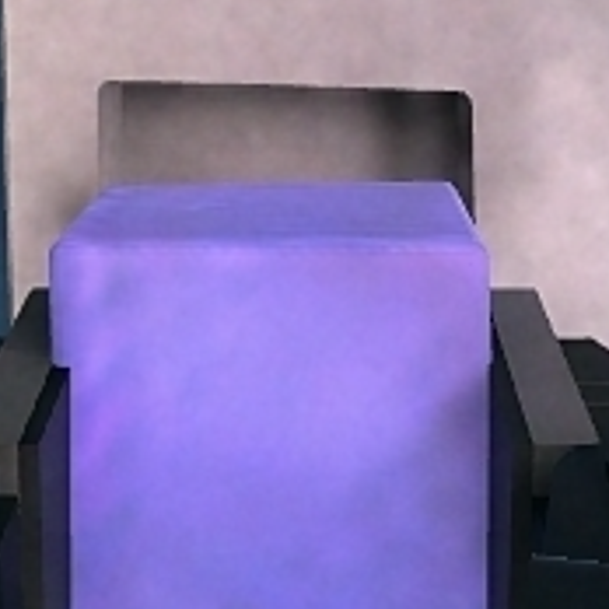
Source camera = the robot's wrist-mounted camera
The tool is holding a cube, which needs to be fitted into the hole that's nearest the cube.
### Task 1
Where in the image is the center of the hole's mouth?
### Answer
(286, 261)
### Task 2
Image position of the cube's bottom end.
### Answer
(284, 345)
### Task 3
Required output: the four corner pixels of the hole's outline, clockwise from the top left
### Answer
(90, 83), (475, 76), (478, 439), (100, 445)
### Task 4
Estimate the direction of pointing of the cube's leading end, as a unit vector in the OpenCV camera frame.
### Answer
[-0.01, -0.05, 1.00]
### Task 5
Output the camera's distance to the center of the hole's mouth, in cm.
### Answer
18.3 cm
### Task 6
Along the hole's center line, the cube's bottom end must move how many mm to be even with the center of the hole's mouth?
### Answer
Hard to tell when looking along the axis: probably 0 to 18 mm. A side view would help.
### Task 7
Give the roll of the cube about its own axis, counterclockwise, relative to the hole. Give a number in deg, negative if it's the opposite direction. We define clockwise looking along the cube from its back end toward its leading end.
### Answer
2
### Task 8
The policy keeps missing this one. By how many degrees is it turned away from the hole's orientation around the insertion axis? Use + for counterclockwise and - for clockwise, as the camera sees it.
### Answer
2°
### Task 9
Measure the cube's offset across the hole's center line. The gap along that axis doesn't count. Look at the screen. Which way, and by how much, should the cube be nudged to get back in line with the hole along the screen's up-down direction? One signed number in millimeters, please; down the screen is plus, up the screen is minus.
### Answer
-5.6 mm
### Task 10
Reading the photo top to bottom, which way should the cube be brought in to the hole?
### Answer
Toward the top
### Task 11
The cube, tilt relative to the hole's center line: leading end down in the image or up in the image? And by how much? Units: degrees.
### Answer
Down, 2°
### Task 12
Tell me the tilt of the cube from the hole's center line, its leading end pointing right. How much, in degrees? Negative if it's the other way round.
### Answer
0
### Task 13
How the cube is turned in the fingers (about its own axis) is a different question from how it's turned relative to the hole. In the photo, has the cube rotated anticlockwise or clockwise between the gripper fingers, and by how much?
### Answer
It has rotated 3° anticlockwise between the fingers.
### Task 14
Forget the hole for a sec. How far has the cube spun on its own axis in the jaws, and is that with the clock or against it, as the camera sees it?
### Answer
3 degrees against the clock
